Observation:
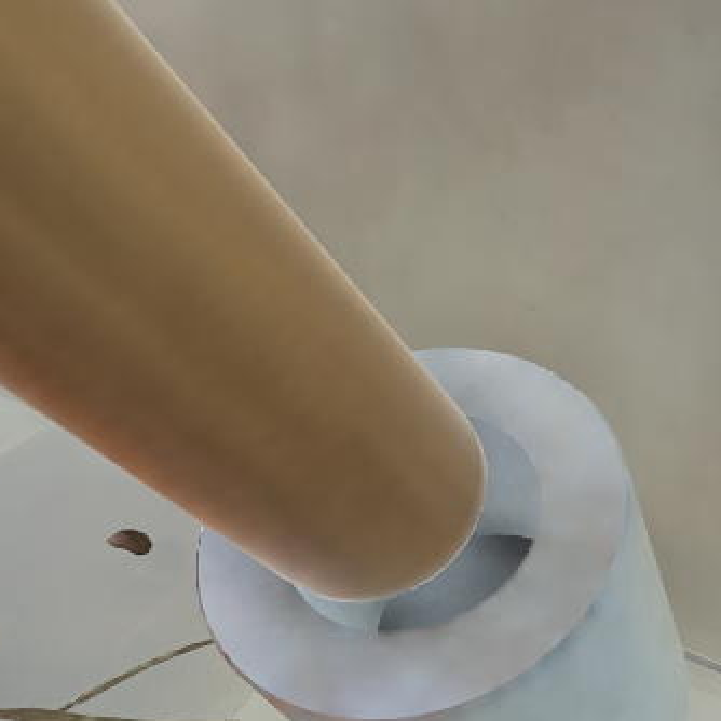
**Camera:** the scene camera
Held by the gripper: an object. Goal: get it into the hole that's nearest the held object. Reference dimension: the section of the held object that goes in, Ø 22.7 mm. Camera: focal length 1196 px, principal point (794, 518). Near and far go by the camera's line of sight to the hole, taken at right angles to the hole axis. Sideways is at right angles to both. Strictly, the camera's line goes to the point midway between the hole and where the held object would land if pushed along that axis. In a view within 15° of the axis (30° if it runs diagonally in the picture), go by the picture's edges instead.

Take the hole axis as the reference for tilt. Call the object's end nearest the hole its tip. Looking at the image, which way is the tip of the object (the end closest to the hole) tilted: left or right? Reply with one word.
right

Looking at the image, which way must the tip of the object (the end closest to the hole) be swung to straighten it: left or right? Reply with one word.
left

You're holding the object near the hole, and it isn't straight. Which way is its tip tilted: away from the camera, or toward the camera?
away

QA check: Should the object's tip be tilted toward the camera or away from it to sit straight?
The tip should be tilted 3° toward the camera.

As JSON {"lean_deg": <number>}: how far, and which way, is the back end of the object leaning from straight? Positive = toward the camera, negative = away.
{"lean_deg": 3}

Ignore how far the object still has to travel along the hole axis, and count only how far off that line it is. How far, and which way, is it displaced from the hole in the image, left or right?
2 mm left

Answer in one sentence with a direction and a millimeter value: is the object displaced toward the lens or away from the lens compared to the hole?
It is displaced 1 mm toward the lens.
